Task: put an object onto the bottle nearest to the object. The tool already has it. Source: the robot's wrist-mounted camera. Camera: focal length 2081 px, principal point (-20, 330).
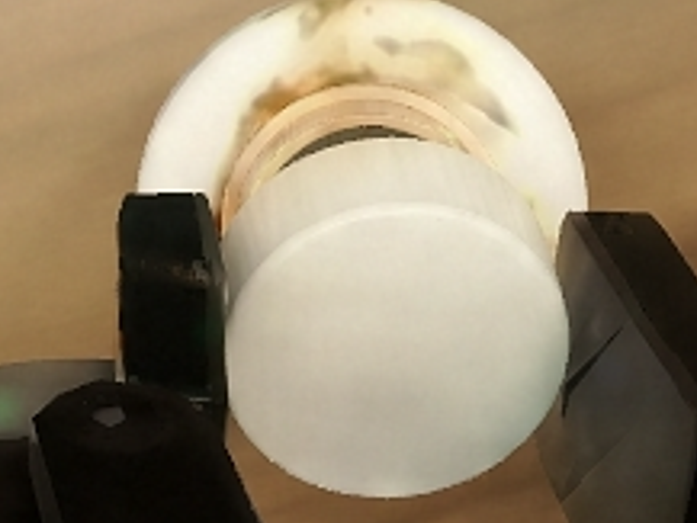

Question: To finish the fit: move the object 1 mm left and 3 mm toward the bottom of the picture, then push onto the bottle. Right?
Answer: Not yet. That move goes the wrong way. Swing the object's rear end 5.0° left and 21.8° toward the top of the picture, pivoting on its leading end. Shift the object 1 mm left and 3 mm toward the top of the picture. Then slide it straight on.
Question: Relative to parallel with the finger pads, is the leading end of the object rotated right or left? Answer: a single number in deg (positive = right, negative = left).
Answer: +1.3
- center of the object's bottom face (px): (377, 287)
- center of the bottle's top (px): (368, 239)
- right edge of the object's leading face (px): (549, 283)
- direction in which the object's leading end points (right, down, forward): [0.05, -0.51, 0.86]
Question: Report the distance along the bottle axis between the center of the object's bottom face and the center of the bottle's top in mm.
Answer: Hard to tell from nearly end-on: about 0 to 13 mm. A side view would settle it.
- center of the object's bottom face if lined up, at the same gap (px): (372, 250)
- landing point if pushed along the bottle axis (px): (373, 274)
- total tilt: 22.5°
